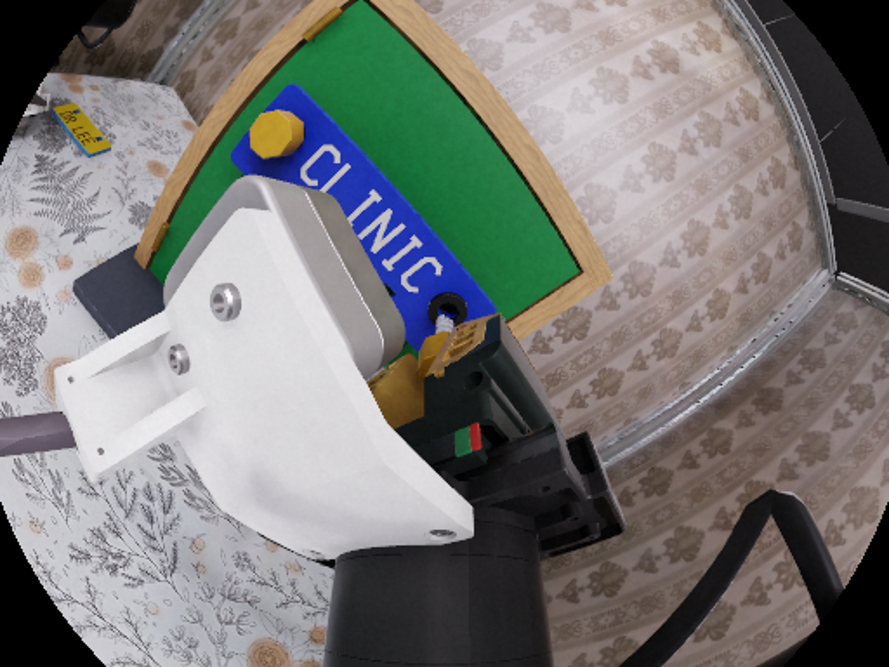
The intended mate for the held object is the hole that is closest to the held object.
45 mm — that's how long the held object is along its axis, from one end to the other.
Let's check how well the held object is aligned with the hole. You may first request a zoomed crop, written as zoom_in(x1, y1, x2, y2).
zoom_in(370, 210, 550, 390)
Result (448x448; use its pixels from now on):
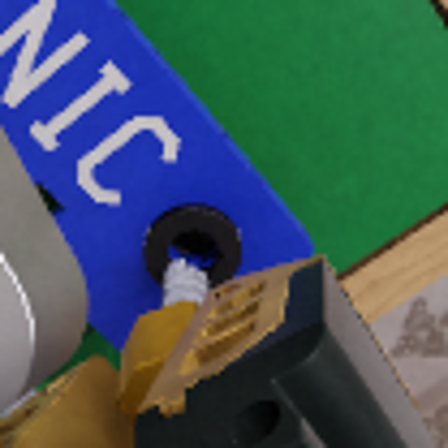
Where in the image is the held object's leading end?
(185, 275)
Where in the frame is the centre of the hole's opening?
(193, 254)
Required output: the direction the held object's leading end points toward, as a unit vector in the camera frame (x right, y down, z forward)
[-0.01, -0.57, 0.82]
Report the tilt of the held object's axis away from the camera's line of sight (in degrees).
33
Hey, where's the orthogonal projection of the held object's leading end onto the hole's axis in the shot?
(193, 274)
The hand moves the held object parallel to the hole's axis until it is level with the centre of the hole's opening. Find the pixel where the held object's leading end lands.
(184, 255)
